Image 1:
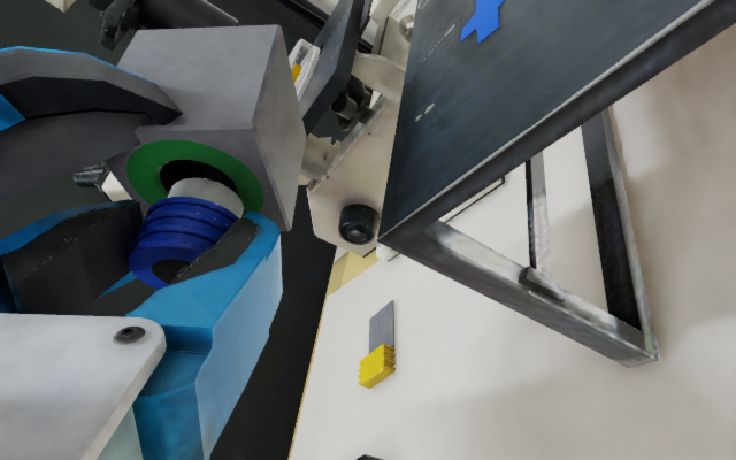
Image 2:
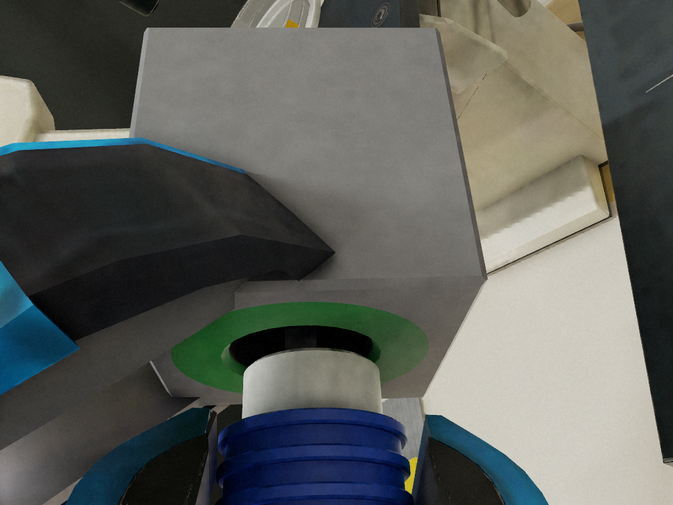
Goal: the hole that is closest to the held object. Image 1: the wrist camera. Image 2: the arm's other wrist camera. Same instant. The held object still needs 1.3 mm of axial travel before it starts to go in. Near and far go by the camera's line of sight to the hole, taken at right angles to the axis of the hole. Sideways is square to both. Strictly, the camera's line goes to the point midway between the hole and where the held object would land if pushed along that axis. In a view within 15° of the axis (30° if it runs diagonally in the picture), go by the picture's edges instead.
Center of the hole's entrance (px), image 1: (197, 188)
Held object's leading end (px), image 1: (208, 200)
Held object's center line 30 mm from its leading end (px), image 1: (189, 256)
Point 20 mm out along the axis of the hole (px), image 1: (185, 224)
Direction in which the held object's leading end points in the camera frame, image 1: [0.05, -0.81, 0.59]
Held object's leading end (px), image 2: (311, 372)
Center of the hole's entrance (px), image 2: (300, 356)
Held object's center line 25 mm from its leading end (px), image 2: (314, 482)
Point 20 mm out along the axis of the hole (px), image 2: (304, 445)
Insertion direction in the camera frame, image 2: [-0.06, -0.86, 0.50]
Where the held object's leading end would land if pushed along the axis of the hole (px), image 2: (311, 367)
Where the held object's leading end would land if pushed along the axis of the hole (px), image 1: (208, 198)
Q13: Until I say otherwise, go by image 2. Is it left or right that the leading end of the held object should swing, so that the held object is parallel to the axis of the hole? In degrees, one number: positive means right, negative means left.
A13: -1
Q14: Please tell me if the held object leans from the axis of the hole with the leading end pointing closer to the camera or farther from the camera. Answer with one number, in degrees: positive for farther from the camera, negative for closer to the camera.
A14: 1
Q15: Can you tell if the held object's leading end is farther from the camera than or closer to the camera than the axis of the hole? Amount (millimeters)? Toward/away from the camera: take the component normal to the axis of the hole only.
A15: Farther, 7.3 mm
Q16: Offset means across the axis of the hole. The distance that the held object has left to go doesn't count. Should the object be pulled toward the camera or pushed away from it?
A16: pulled
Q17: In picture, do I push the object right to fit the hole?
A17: No
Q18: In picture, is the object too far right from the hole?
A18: Yes
